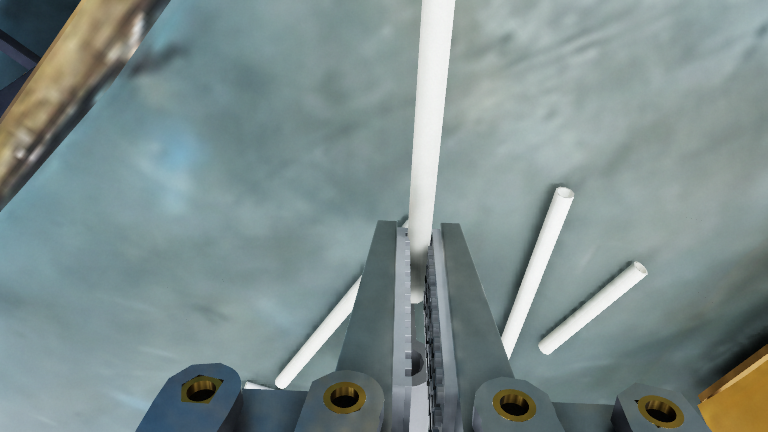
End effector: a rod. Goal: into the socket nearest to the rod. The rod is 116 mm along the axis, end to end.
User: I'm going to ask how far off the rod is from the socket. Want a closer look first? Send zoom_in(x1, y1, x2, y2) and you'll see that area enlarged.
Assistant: zoom_in(250, 150, 510, 410)
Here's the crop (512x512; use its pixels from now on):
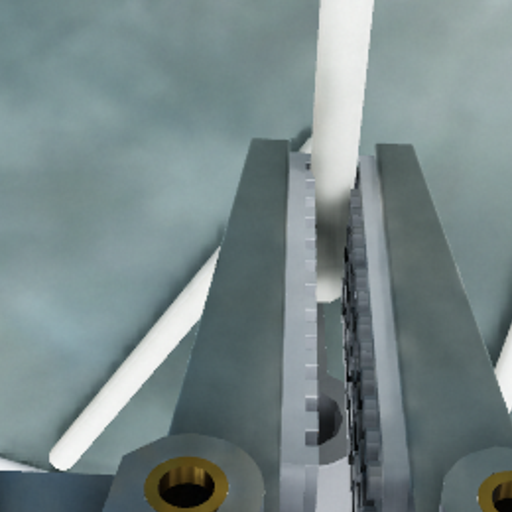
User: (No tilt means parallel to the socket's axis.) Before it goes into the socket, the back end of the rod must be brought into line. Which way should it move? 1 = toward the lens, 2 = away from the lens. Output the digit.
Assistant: 2
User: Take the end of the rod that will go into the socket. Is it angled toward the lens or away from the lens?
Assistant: Away from the lens
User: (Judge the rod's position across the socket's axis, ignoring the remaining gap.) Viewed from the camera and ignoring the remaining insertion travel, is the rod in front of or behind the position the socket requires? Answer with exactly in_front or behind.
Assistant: in_front
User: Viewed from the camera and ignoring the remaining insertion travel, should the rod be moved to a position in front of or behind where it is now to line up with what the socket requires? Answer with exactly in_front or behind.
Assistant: behind
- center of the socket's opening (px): [310, 417]
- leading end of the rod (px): [323, 286]
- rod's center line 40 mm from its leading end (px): [343, 49]
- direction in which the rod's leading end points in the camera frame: [-0.02, 0.72, 0.69]
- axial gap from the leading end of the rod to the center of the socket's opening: 3.30 cm
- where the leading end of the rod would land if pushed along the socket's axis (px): [311, 435]
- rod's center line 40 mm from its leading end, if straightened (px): [344, 35]
